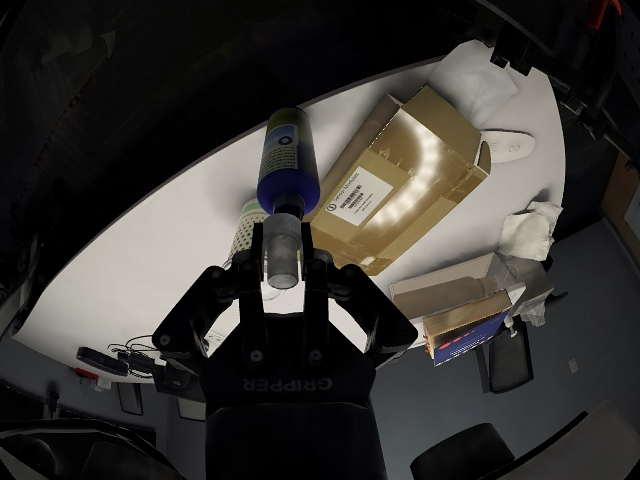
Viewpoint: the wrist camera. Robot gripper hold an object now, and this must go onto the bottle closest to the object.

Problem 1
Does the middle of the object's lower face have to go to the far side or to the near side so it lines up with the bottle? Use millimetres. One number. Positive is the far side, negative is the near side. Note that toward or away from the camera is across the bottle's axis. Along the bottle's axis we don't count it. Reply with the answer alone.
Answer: -2.5

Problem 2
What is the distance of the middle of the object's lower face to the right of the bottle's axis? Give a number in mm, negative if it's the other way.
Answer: -5.0

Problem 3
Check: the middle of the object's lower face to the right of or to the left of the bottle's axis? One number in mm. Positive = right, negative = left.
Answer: -5.0
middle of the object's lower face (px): x=281, y=227
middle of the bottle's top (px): x=288, y=215
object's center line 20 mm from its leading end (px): x=282, y=249
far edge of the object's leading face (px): x=282, y=240
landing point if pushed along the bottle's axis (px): x=281, y=217
